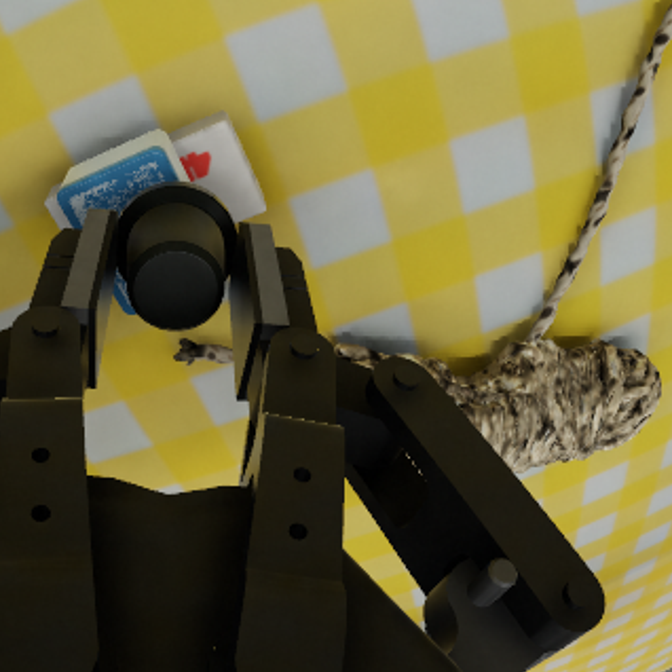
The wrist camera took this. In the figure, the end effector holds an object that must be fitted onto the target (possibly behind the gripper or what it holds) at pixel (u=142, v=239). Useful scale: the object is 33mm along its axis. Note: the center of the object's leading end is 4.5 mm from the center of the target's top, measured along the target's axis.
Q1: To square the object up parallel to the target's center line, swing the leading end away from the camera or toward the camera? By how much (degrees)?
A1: toward, 10°
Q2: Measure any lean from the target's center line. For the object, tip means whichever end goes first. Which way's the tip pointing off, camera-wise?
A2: Away from the camera.
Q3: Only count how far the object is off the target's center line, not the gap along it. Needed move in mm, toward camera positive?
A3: -3.4 mm
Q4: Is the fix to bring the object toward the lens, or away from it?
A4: Away from the lens, 3.4 mm.
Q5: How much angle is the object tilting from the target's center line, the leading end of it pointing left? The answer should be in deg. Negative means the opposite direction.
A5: 0
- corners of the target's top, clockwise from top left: [51, 194], [160, 145], [228, 281], [126, 319]
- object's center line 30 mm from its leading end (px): [175, 284]
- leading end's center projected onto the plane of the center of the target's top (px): [175, 230]
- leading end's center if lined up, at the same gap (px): [141, 247]
